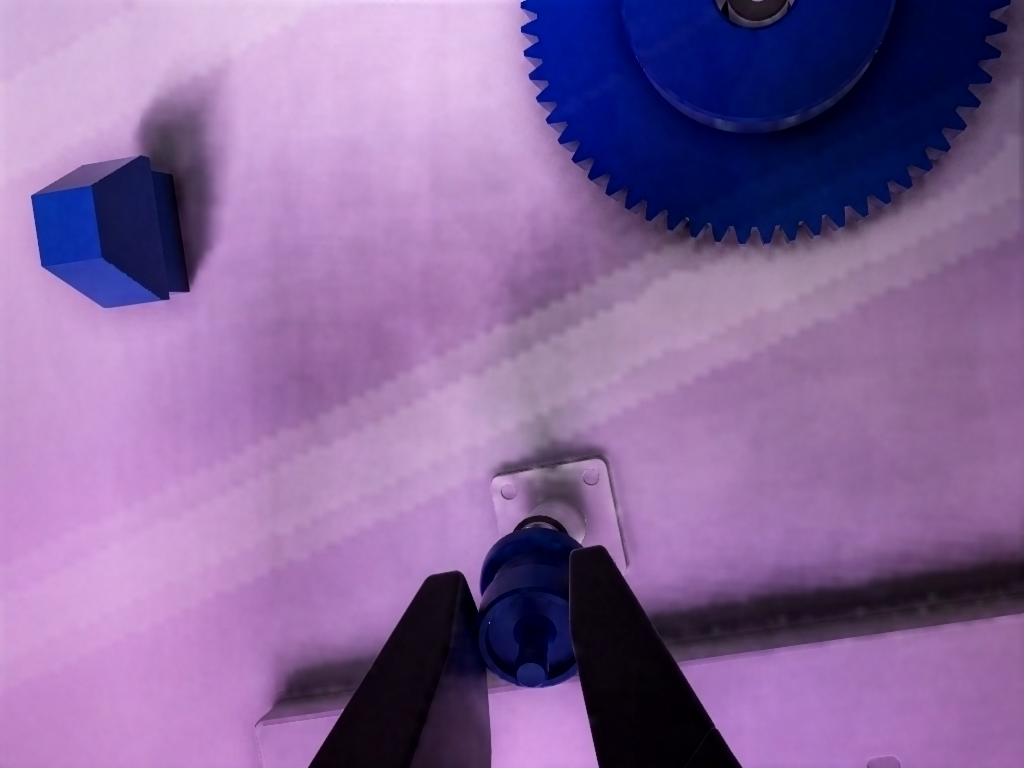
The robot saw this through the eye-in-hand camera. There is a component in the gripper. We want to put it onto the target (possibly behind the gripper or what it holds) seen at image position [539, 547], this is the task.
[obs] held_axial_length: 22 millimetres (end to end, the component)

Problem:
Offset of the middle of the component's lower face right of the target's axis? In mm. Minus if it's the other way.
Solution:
+1.3
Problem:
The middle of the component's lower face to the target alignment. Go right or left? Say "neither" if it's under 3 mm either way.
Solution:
neither
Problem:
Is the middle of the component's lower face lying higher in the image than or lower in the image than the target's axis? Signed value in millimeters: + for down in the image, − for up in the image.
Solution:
+2.0
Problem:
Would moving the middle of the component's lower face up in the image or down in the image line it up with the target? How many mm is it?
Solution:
up, 2.0 mm
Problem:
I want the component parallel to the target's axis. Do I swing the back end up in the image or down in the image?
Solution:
up
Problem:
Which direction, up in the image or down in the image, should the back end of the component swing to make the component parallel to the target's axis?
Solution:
up
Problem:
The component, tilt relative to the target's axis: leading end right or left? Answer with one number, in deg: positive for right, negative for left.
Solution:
-8
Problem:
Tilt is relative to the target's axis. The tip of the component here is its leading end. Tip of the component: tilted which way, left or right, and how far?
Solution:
8° to the left
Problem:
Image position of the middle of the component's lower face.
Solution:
(538, 576)
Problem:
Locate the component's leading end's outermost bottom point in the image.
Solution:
(539, 626)
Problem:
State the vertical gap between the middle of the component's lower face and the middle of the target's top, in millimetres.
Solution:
8.1 mm
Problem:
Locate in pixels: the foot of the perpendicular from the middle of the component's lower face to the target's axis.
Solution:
(528, 560)
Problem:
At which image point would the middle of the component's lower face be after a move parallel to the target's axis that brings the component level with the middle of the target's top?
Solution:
(549, 562)
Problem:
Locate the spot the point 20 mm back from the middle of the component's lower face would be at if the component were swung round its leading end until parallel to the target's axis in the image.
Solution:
(506, 617)
